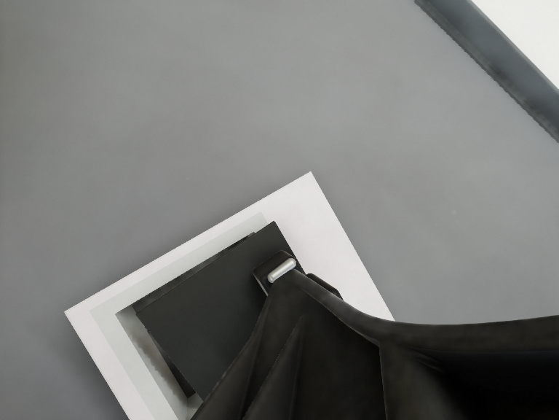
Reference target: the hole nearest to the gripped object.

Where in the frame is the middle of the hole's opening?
(220, 326)
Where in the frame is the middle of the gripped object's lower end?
(242, 315)
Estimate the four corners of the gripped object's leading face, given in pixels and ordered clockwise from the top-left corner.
(135, 312), (273, 220), (330, 317), (211, 410)
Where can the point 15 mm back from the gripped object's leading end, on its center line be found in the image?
(250, 329)
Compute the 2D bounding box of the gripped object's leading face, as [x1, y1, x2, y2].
[135, 220, 330, 410]
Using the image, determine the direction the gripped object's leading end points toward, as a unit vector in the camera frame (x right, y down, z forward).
[-0.33, -0.10, 0.94]
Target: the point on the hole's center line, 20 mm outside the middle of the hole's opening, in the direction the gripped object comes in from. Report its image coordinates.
(223, 338)
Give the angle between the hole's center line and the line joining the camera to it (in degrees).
14.2°
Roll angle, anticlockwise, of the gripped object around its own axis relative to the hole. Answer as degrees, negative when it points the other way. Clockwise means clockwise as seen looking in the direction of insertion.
3.2
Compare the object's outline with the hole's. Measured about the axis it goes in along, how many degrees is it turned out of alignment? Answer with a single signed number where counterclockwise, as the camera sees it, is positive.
+3.2 degrees
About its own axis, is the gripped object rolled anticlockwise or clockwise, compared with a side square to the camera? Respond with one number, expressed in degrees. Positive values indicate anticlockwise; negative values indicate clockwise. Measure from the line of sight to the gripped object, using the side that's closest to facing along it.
3.5
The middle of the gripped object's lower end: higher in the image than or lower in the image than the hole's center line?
Higher
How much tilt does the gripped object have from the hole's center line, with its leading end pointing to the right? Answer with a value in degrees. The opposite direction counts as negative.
-6.6
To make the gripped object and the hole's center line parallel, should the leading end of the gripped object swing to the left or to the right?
Right
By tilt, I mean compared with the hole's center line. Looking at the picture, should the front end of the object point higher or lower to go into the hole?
lower
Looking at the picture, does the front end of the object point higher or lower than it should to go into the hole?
higher
